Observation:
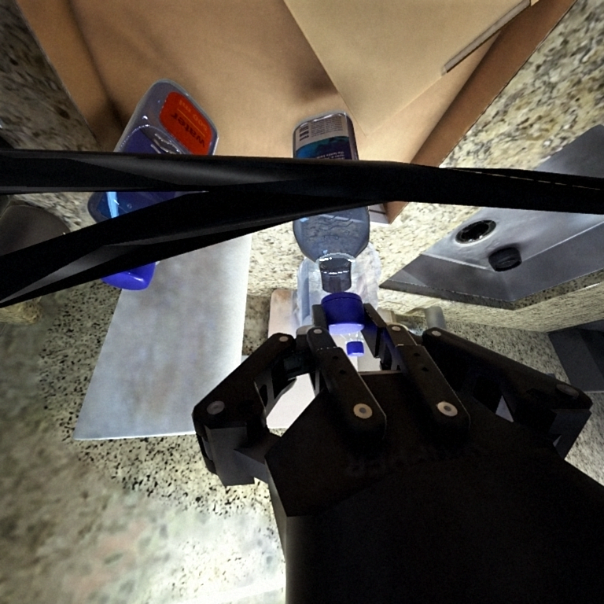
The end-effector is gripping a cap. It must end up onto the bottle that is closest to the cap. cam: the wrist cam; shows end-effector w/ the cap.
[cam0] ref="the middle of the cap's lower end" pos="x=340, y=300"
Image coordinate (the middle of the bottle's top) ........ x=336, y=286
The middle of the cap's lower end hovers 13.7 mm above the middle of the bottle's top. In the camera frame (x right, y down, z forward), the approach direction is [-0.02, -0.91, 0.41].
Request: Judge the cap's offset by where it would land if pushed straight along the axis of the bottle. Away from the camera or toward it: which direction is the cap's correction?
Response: Away from the camera.
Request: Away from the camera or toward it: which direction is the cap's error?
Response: Toward the camera.
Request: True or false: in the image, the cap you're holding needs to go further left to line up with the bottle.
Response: True
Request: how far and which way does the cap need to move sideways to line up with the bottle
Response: 1.9 mm left
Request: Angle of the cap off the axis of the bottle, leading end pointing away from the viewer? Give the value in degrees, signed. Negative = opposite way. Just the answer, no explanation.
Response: -1
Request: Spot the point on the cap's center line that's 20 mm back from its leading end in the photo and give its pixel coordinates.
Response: x=343, y=326
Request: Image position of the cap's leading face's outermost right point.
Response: x=361, y=298
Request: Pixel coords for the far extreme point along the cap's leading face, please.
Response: x=341, y=307
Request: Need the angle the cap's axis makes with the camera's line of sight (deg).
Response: 67 deg
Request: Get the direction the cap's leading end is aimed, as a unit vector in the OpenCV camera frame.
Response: [-0.02, -0.92, 0.40]
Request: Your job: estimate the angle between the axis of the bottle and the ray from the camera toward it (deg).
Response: 62 deg
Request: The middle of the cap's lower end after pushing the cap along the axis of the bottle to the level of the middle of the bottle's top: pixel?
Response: x=339, y=283
